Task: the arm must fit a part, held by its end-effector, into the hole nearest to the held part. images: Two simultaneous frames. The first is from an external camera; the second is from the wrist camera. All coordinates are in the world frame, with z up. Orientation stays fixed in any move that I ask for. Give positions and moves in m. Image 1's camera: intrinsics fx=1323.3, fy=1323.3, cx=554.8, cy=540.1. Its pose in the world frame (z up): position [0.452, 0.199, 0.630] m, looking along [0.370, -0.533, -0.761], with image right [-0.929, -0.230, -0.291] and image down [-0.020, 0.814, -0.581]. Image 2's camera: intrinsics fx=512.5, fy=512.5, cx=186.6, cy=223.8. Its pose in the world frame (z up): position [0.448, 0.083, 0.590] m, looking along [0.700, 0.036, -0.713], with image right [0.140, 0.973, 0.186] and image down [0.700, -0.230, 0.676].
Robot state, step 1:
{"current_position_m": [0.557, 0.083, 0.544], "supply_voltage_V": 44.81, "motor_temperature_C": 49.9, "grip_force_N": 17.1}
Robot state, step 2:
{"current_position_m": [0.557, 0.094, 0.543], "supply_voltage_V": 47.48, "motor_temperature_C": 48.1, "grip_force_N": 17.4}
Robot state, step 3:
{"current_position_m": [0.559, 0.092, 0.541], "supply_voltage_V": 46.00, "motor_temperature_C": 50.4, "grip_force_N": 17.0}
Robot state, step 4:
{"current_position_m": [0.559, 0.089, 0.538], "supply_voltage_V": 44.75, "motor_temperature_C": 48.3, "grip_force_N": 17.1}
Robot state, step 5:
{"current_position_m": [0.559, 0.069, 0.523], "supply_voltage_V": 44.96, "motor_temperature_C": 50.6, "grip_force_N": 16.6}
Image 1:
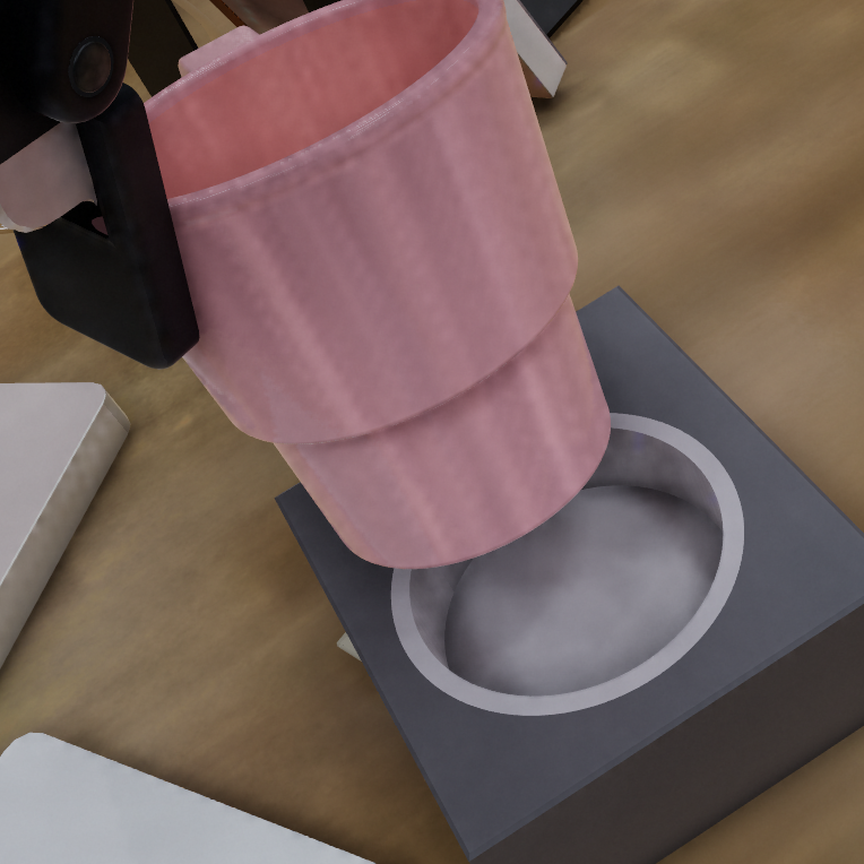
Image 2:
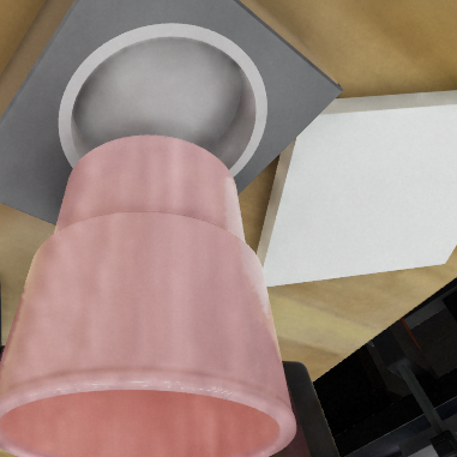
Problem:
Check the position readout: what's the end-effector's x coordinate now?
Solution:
0.559 m
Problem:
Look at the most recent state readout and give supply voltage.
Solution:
44.96 V
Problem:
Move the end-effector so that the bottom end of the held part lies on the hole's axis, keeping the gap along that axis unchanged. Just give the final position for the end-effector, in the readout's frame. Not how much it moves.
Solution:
[0.545, 0.077, 0.523]
